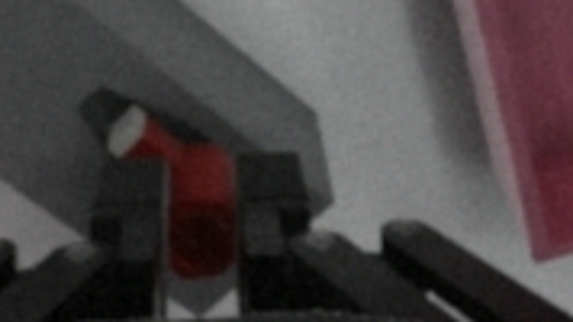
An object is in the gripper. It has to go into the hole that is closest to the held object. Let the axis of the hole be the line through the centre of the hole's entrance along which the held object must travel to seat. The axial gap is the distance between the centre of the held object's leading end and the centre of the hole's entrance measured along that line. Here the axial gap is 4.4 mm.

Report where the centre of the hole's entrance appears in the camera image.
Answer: (144, 140)
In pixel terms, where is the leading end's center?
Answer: (176, 162)
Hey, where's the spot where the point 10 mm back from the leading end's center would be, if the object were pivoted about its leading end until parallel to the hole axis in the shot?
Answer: (176, 209)
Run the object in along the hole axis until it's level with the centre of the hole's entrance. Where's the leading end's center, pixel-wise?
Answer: (176, 142)
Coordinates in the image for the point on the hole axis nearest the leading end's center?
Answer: (143, 160)
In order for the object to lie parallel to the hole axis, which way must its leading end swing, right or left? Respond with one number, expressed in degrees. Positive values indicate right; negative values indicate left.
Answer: -1
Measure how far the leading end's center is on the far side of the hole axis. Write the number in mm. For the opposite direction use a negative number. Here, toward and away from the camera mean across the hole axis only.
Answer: 0.4
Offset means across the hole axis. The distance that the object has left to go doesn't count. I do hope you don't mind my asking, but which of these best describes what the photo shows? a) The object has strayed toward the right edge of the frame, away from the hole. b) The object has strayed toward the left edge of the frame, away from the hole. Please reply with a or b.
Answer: a
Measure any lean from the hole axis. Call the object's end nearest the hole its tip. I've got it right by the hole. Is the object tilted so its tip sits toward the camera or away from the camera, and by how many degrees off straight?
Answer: Tip away from the camera, 8°
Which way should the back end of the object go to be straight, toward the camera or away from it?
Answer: Away from the camera, by 8°.
